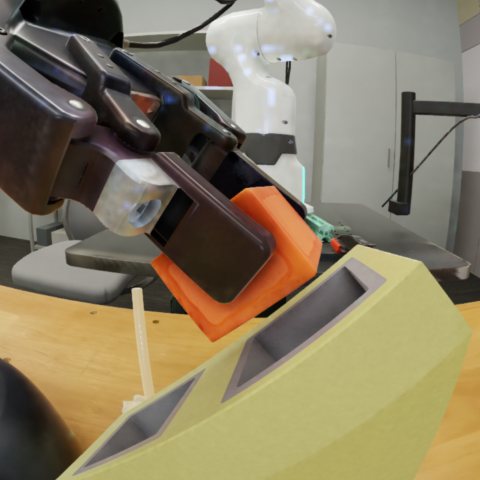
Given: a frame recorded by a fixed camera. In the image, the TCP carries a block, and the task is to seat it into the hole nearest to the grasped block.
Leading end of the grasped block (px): (273, 290)
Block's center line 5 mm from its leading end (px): (264, 278)
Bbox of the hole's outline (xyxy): [235, 265, 372, 388]
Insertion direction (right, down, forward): [0.64, 0.76, -0.14]
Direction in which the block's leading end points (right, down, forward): [0.62, 0.78, -0.10]
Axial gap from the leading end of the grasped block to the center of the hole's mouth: 11.1 mm
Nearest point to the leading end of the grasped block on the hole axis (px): (276, 291)
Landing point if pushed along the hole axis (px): (296, 316)

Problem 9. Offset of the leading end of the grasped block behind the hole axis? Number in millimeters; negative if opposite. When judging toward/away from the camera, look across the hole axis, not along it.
7.2

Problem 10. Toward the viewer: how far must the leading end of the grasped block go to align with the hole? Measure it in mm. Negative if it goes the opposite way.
7.2

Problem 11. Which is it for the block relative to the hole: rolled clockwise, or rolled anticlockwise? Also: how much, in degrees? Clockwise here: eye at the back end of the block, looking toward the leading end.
Clockwise, 11 deg

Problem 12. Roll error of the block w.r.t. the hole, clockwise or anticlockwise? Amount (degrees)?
Clockwise, 11 deg

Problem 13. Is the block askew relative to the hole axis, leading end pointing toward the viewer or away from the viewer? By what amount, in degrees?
Away, 3 deg

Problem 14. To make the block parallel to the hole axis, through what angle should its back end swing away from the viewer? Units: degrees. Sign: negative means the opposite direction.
3

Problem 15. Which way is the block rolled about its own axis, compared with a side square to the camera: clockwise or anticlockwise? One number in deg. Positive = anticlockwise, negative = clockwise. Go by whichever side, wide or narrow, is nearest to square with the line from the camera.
-20

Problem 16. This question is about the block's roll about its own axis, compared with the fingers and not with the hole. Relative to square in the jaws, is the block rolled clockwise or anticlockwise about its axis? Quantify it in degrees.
Anticlockwise, 8 deg

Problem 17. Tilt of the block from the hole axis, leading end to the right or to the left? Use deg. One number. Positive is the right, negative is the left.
-1

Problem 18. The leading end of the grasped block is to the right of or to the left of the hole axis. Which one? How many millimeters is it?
Left, 0.4 mm
